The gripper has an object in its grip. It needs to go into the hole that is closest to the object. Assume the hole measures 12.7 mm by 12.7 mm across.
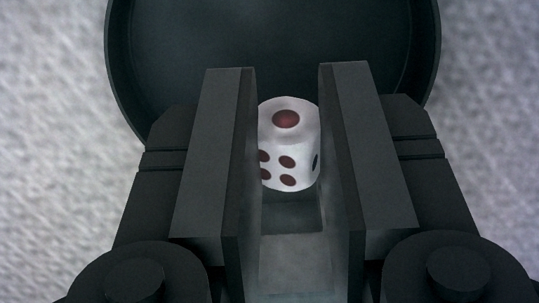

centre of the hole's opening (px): (288, 207)
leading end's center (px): (287, 167)
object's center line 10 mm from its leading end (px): (286, 123)
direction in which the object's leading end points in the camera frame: [0.05, 0.69, 0.72]
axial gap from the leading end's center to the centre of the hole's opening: 19.7 mm
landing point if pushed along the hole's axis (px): (290, 236)
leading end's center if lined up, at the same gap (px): (285, 137)

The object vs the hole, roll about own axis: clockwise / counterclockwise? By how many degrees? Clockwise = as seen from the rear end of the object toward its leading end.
clockwise, 23°

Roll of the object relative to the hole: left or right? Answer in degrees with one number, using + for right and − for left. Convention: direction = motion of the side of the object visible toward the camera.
-23

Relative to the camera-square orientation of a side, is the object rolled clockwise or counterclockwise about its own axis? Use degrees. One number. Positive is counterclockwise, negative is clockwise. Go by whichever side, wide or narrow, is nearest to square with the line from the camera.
-22

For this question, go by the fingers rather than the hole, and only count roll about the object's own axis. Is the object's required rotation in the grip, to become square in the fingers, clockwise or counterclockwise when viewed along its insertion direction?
Counterclockwise

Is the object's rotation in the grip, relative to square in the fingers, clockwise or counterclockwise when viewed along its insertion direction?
Clockwise

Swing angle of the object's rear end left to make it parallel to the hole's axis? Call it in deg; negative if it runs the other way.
0

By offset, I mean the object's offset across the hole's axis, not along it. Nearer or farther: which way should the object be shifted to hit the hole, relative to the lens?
Farther

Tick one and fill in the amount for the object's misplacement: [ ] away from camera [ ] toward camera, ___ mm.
Toward camera, 6.9 mm
